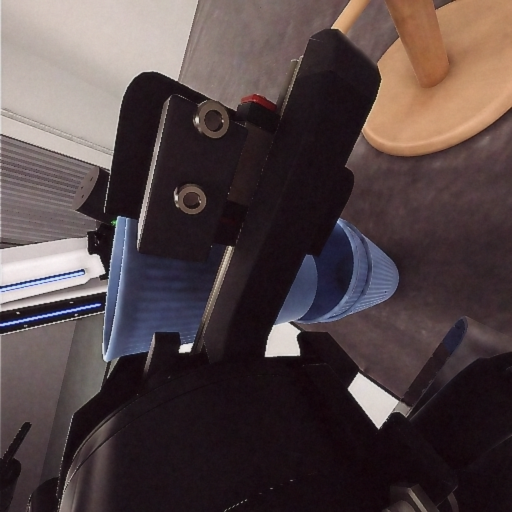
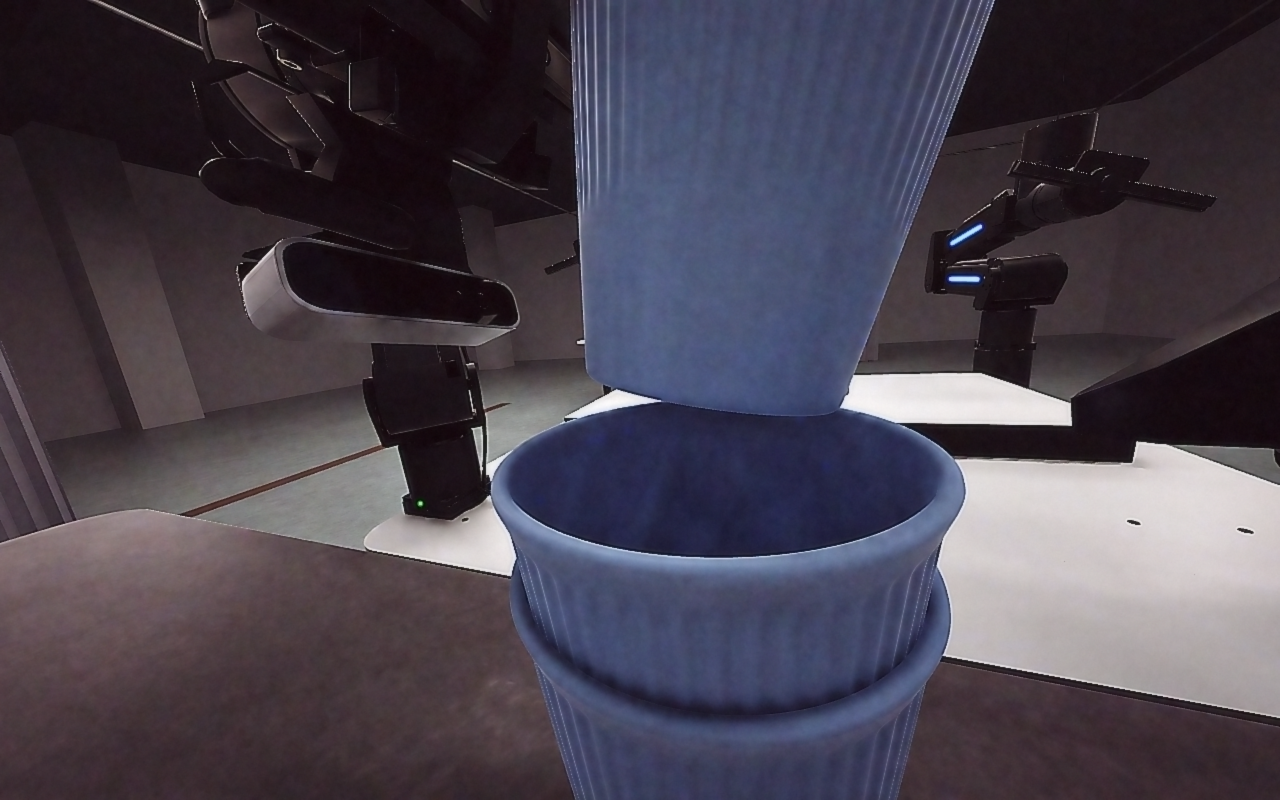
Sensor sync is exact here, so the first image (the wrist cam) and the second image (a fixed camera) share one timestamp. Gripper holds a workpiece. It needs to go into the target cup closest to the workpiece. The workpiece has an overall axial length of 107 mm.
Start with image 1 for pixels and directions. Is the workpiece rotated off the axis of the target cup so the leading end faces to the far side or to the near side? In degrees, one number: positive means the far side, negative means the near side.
-11.0
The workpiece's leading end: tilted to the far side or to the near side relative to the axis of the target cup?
near side
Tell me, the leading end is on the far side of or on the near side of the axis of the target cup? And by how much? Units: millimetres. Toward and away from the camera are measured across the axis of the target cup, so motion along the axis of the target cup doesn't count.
far side, 2 mm
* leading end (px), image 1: [288, 280]
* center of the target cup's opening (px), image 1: [301, 264]
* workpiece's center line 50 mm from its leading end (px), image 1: [224, 275]
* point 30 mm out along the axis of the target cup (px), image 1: [273, 259]
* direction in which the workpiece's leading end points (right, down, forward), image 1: [0.84, 0.11, 0.54]
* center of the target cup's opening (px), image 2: [703, 440]
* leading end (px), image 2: [706, 386]
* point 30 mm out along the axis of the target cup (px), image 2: [695, 289]
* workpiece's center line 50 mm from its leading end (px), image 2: [742, 148]
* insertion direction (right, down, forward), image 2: [0.08, 0.98, 0.21]
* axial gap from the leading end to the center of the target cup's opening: 9 mm
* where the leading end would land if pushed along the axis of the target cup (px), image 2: [708, 423]
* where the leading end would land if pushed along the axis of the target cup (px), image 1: [296, 280]
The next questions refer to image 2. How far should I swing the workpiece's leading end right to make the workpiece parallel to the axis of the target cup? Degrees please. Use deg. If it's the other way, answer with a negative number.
10.9
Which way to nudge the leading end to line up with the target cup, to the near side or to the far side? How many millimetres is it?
near side, 12 mm
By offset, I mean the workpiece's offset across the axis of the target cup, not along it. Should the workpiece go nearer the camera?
Yes
